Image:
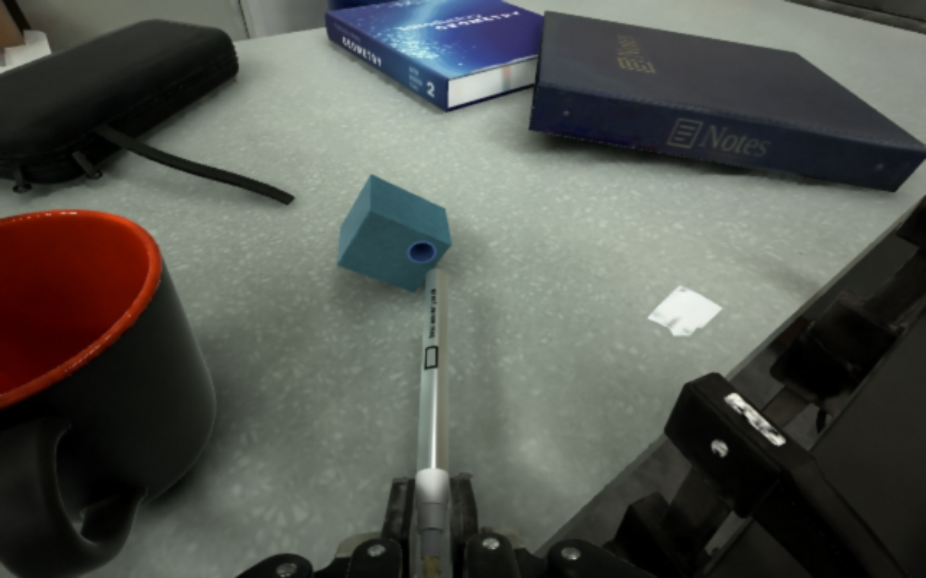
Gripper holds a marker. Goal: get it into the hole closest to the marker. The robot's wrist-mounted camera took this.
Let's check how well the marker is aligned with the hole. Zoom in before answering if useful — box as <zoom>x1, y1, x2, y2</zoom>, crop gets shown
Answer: <zoom>370, 200, 520, 350</zoom>
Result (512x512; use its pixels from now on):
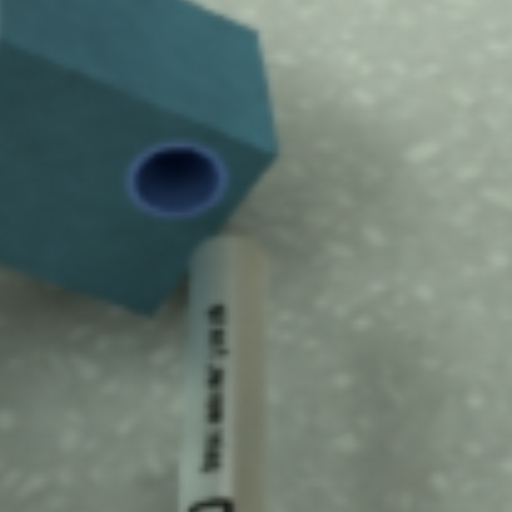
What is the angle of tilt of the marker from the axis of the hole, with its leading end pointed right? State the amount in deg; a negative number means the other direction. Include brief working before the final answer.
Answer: Leading end at (229, 258)
30 mm back along its center line: (225, 416)
If it were straight, that would be at (250, 416)
The difference has a component of 24.2 px left
At about 7.85 px/mm, that's 24.2 / 7.85 = 3.1 mm
Its rear end leans asin(3.1 / 30) = 6° that way, so its leading end points right
Final answer: 6
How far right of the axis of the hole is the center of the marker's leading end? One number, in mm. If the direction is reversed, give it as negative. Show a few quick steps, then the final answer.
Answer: Leading end at (229, 258), hole at (176, 180)
Gap along the axis ≈ 20.6 mm
Pushed straight in, it lands at (216, 165)
Its miss has a component of 41.3 px right
Scale that way ≈ 6.67 px/mm
Offset = 41.3 / 6.67 = 6.2 mm
Final answer: 6.2
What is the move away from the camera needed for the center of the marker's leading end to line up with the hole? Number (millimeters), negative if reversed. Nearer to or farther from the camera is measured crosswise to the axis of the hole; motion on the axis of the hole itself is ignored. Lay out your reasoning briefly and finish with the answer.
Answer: Leading end at (229, 258), hole at (176, 180)
Gap along the axis ≈ 20.6 mm
Pushed straight in, it lands at (216, 165)
Its miss has a component of 10.6 px toward the camera
Scale that way ≈ 5.06 px/mm
Offset = 10.6 / 5.06 = 2.1 mm
Final answer: 2.1
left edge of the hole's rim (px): (135, 185)
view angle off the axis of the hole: 40 degrees
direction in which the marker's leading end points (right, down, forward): [-0.03, -0.70, 0.71]
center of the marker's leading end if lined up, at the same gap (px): (186, 273)
